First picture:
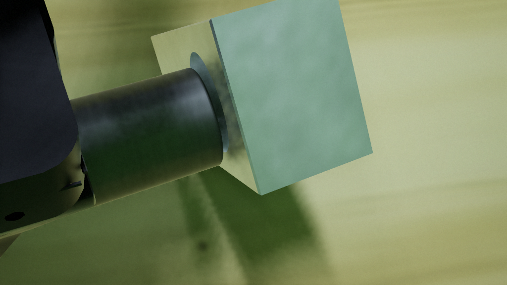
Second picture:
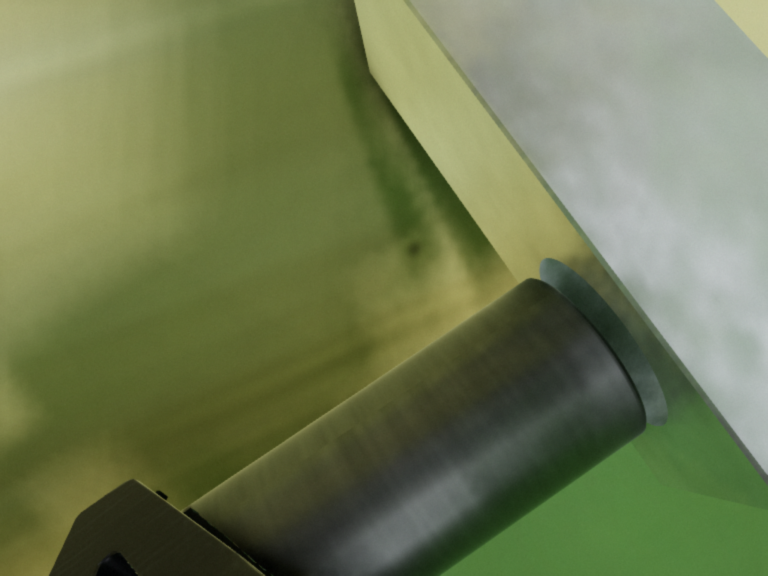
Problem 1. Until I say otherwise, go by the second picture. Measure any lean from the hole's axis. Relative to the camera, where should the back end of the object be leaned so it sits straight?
Away from the camera

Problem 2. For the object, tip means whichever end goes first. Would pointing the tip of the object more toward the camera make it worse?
No

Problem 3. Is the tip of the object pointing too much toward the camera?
No

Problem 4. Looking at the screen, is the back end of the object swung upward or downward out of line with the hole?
downward

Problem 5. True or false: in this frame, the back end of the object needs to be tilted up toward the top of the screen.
True

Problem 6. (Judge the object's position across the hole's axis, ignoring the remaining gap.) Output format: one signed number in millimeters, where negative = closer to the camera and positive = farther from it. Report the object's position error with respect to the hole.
4
